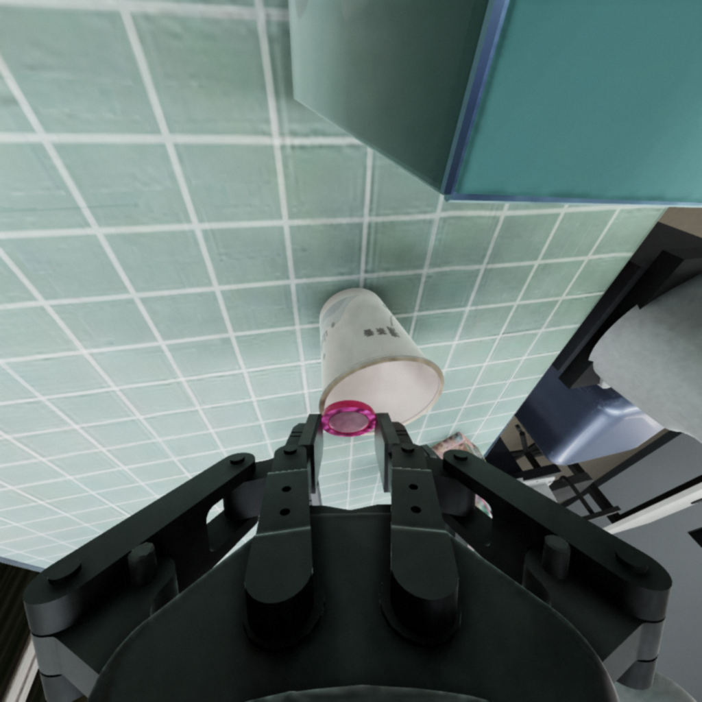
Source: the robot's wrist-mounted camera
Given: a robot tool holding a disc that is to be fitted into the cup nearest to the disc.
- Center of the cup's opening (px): (383, 401)
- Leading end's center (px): (348, 413)
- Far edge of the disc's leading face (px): (353, 426)
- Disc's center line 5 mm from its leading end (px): (348, 421)
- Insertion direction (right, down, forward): [-0.22, -0.68, 0.70]
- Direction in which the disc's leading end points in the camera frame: [-0.02, -0.70, 0.71]
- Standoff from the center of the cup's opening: 5 mm
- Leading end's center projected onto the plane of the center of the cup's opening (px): (346, 405)

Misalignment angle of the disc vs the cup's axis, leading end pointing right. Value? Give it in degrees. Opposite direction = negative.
11

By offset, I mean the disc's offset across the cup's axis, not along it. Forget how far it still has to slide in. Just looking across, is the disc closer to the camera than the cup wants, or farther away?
closer
